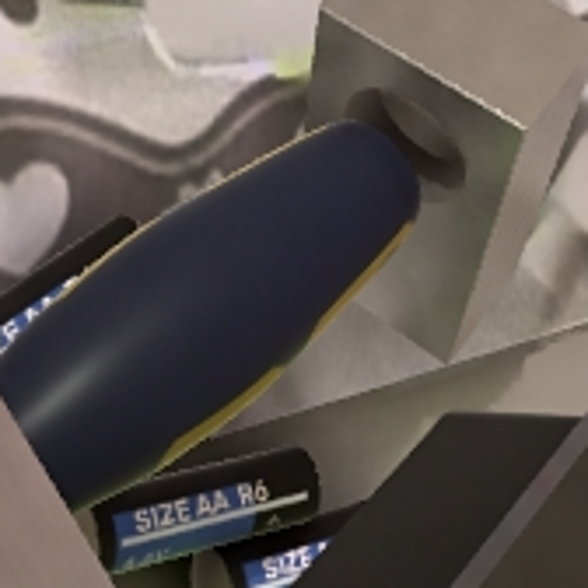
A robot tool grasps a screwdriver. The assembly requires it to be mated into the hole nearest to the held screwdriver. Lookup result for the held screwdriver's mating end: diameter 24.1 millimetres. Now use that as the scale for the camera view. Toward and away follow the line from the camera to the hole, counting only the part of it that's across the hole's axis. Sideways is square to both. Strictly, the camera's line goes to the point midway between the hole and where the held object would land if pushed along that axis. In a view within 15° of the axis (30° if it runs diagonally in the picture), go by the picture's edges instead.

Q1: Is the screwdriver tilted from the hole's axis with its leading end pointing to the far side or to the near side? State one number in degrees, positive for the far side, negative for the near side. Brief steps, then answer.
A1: If it were straight, the screwdriver would be seen about 57° from end-on
It's seen about 56° from end-on
Its tail end leans 57 - 56 = 1° to the near side, so its leading end points to the far side
=> 1
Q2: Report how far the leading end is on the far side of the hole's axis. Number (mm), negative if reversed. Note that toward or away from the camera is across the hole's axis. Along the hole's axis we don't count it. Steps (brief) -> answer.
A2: Leading end at [380, 168], hole at [403, 146]
Gap along the axis ≈ 9.5 mm
Pushed straight in, it lands at [411, 133]
Its miss has a component of 15.3 px to the near side
Scale that way ≈ 3.32 px/mm
Offset = 15.3 / 3.32 = 4.6 mm
=> -4.6
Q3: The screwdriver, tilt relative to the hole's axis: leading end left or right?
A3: Right
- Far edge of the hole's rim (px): [377, 175]
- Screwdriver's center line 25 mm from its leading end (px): [274, 251]
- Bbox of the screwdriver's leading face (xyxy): [335, 115, 427, 220]
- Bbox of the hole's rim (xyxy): [343, 88, 465, 202]
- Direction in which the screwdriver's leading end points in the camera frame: [0.70, -0.43, 0.57]
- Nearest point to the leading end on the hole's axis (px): [372, 181]
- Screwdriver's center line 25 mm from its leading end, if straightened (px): [289, 271]
